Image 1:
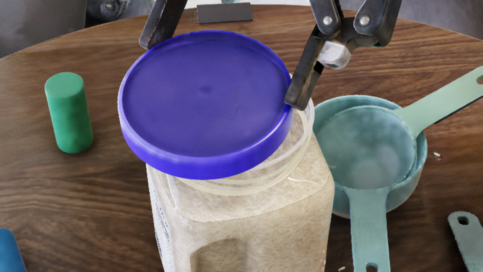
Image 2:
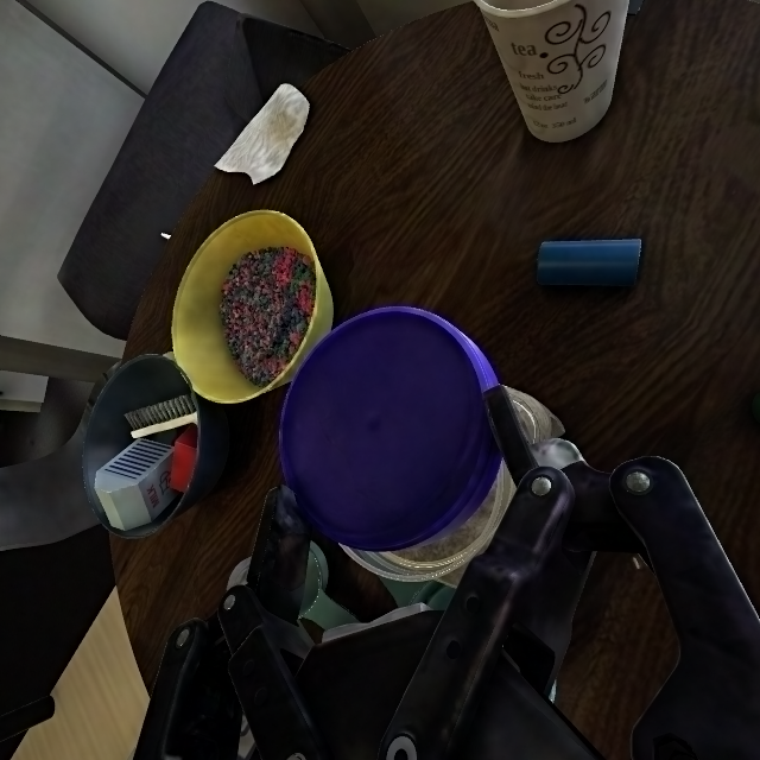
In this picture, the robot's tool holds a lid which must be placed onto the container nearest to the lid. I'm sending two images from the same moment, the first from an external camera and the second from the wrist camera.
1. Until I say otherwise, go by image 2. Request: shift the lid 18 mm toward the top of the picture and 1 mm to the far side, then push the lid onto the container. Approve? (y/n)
No. That move goes the wrong way. Swing the lid's back end 5° toward the bottom of the picture and 2° to the near side, pivoting on its leading end. Shift the lid 18 mm toward the bottom of the picture and 1 mm to the far side. Then slide it straight on.
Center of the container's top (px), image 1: [235, 110]
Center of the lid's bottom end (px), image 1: [207, 110]
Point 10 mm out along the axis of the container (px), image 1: [235, 97]
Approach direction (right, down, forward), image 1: [0.00, 0.69, 0.73]
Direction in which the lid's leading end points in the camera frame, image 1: [0.06, 0.62, 0.79]
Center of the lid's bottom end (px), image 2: [390, 426]
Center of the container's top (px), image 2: [398, 470]
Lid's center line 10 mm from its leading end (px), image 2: [378, 422]
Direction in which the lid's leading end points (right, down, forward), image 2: [0.49, 0.24, 0.84]
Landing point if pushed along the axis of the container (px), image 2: [401, 427]
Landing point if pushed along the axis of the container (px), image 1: [207, 122]
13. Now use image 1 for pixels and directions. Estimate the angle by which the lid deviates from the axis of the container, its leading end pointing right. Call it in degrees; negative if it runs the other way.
3
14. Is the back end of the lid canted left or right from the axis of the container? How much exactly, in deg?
3° left
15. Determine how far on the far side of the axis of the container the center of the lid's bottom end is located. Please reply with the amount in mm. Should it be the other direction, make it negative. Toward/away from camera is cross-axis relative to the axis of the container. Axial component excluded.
-9
